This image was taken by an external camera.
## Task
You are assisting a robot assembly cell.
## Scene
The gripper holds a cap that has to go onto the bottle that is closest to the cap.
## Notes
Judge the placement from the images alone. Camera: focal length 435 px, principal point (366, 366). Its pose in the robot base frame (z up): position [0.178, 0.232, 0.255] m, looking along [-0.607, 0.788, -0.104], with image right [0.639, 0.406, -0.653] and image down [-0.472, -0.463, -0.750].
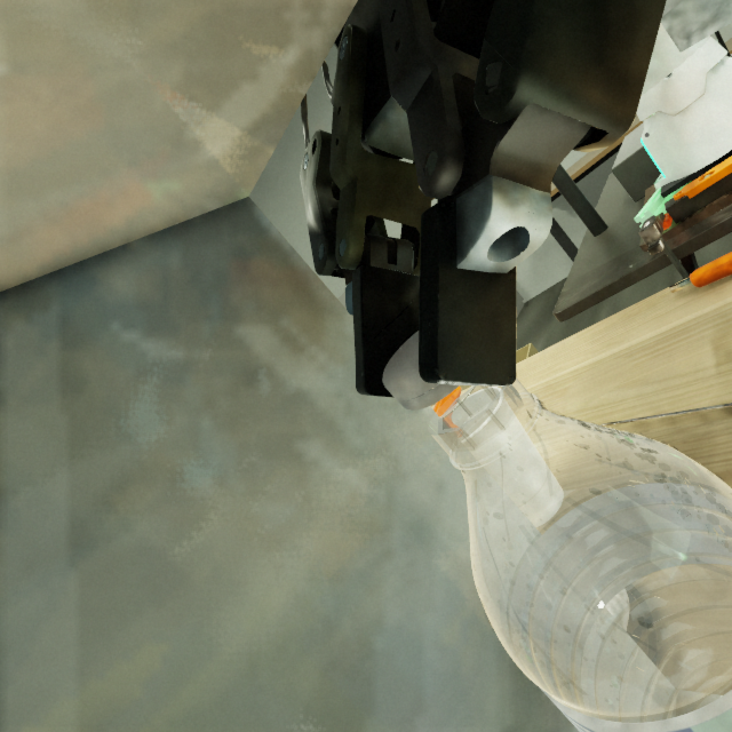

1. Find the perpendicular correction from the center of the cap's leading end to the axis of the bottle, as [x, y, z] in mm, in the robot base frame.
[4.7, -7.2, 0.0]
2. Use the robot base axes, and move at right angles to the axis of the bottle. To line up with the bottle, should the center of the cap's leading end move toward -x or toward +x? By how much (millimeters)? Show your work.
Move to the right ≈ 0.4 mm, along [0.86, 0.51, 0.00]
Move further from the camera ≈ -8.5 mm, along [-0.51, 0.86, 0.00]
x: 0.4 × 0.86 + -8.5 × -0.51 = 4.7 mm
Answer: 4.7 mm +x
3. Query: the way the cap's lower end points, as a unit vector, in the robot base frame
[-0.05, 0.14, -0.99]
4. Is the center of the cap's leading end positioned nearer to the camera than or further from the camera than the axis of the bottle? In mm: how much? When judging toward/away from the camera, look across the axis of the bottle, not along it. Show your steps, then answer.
Lower end at (442, 372), bottle at (470, 403)
Gap along the axis ≈ 8.2 mm
Pushed straight on, it lands at (462, 396)
Its miss has a component of 10.7 px further from the camera
Scale that way ≈ 1.26 px/mm
Offset = 10.7 / 1.26 = 8.5 mm
Answer: 8.5 mm further
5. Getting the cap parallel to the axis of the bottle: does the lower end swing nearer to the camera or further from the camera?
nearer
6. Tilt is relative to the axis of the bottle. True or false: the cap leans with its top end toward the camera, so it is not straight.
True
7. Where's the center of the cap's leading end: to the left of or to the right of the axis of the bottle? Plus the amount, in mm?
0.4 mm left
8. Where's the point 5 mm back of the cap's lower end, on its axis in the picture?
(429, 359)
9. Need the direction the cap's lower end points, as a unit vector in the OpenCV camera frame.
[0.67, 0.70, 0.25]
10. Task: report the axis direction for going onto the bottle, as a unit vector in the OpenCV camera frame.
[0.65, 0.75, 0.10]
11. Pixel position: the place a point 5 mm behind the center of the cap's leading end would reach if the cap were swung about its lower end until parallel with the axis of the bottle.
(429, 358)
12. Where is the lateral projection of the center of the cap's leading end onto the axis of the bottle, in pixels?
(448, 378)
